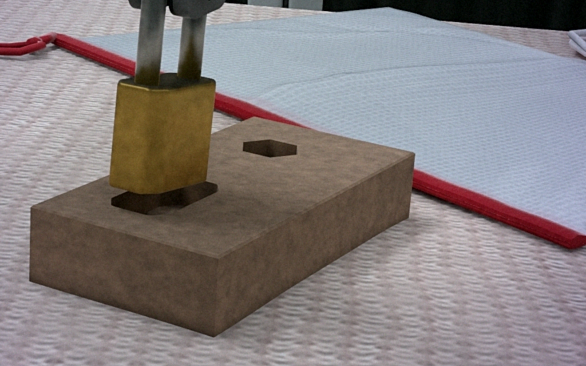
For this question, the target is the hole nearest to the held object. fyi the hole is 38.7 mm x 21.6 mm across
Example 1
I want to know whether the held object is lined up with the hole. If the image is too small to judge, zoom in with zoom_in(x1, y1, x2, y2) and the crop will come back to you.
zoom_in(20, 0, 370, 350)
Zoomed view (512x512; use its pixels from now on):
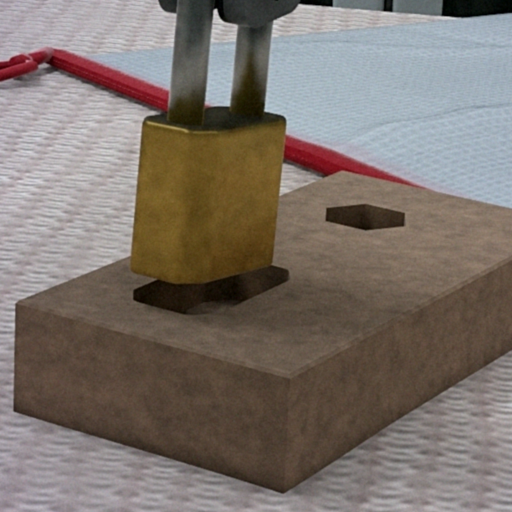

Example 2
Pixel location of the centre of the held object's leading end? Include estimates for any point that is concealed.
(202, 266)

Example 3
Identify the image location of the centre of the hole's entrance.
(212, 284)

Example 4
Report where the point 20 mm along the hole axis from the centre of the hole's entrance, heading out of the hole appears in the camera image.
(217, 193)

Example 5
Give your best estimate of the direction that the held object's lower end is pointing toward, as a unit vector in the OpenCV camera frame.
[-0.11, 0.97, 0.23]

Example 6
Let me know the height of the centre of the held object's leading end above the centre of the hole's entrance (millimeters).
5.2 mm

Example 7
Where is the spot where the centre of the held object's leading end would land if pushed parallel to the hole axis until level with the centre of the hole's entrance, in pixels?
(201, 290)

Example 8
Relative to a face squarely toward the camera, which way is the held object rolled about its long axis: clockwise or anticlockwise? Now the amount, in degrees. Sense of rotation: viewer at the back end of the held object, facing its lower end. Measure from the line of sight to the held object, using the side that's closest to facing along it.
Clockwise, 33.7 degrees

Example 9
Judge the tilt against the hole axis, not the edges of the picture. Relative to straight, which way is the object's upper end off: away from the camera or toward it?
Its upper end is off away from the camera.

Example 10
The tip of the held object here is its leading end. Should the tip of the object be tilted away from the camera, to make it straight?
Yes

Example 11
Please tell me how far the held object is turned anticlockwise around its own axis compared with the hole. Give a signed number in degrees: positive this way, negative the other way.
-1.4

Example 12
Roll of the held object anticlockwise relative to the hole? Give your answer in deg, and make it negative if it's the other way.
-1.4

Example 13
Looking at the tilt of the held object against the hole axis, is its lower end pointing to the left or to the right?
Left

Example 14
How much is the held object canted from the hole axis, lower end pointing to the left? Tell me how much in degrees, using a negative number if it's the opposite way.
2.7

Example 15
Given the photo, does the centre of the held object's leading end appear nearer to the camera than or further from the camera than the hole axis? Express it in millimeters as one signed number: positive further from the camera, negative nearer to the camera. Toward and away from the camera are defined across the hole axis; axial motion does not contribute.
-4.0

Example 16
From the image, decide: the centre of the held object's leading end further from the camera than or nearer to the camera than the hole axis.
Nearer
